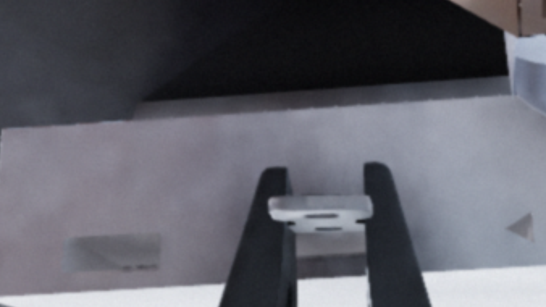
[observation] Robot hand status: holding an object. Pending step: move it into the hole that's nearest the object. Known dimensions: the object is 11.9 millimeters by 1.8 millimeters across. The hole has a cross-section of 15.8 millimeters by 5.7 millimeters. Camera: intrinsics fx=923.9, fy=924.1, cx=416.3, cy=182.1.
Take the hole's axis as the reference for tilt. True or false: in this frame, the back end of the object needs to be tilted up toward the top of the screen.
True
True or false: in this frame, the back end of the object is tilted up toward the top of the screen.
False
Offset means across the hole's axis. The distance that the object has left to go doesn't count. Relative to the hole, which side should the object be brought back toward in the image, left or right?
Left
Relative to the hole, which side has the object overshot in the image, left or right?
Right
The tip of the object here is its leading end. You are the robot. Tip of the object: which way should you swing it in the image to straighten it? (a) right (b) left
a
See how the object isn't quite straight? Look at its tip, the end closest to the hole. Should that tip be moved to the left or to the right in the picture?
Right
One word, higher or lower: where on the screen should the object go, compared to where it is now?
lower
